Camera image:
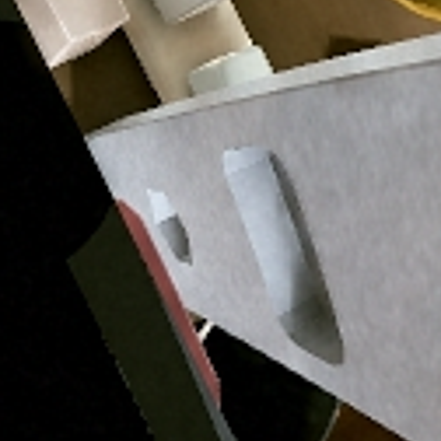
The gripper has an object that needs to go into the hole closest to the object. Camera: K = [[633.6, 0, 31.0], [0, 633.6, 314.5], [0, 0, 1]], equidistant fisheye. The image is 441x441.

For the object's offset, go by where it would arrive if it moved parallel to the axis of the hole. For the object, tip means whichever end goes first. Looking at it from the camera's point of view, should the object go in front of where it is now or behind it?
behind
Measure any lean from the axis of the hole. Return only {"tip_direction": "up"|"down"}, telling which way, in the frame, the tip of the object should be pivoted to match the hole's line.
{"tip_direction": "down"}
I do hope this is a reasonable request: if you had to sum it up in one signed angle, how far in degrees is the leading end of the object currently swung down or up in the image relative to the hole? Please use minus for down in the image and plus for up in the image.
+1.6°
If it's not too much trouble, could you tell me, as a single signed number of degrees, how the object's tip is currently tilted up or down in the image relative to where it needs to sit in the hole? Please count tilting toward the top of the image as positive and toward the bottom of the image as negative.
+1.6°
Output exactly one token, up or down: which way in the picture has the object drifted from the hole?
up
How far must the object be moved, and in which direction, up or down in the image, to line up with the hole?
3.1 mm down
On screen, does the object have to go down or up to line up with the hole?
Down
